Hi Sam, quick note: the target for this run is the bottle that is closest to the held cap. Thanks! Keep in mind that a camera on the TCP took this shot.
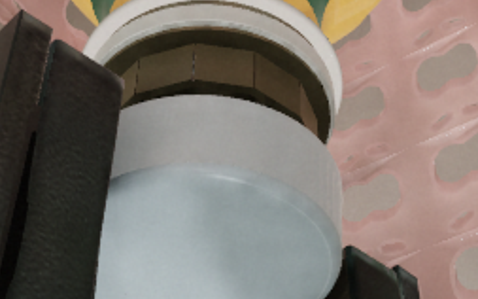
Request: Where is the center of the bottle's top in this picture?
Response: [206, 161]
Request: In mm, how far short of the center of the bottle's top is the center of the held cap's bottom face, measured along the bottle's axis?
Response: 9 mm
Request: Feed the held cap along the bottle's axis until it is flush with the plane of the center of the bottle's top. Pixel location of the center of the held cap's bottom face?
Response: [206, 147]
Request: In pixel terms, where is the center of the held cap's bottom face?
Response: [203, 192]
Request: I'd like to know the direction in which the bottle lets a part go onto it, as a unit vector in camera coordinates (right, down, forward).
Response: [0.01, -0.71, 0.71]
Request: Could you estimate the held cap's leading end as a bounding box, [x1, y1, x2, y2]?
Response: [64, 93, 341, 275]
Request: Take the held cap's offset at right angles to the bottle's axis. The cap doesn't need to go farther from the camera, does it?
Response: Yes, it does.
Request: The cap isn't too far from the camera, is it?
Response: No, it isn't.
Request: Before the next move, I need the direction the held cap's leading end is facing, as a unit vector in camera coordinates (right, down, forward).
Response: [0.01, -0.71, 0.70]
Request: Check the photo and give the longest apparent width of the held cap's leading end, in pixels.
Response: 277
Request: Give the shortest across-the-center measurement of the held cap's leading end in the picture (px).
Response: 181
